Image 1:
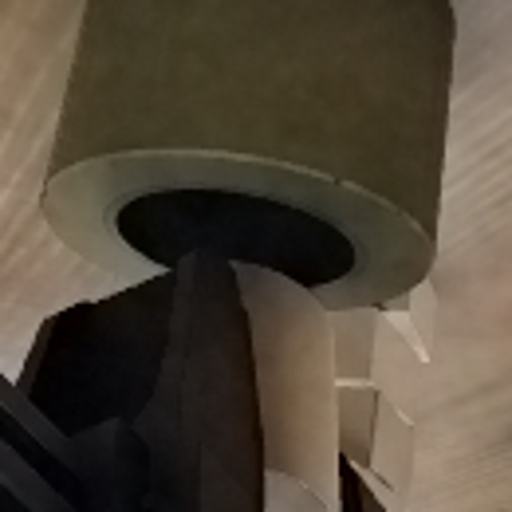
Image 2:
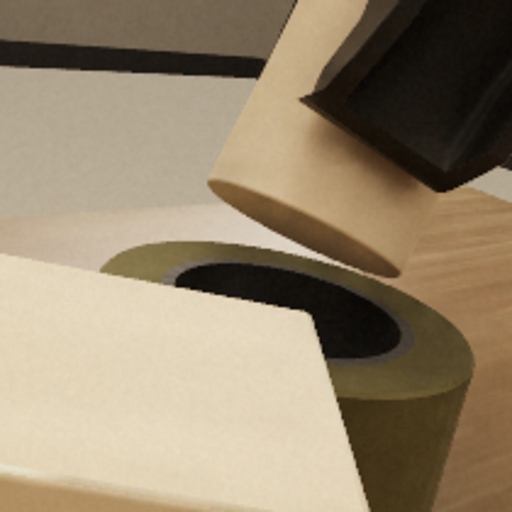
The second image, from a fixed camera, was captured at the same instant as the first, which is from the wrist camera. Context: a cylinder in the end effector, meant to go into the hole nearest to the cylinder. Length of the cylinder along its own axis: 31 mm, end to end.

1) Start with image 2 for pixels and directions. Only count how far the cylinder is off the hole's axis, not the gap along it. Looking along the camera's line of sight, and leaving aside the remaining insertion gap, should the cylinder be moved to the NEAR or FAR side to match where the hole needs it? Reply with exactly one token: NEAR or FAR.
FAR
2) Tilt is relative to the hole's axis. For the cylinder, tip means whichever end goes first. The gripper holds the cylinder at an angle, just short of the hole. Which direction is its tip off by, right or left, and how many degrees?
Left, 12 degrees
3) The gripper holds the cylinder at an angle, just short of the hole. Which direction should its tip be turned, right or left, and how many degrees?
Right, 12 degrees
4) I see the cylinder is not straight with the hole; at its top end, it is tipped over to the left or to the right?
It is tipped to the right.
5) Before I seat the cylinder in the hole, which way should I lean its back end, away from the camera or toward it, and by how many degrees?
Toward the camera, by 23 degrees.
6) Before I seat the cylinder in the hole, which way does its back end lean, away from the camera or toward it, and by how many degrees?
Away from the camera, by 23 degrees.
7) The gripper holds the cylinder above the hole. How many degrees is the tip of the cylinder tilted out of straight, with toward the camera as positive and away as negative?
+23°
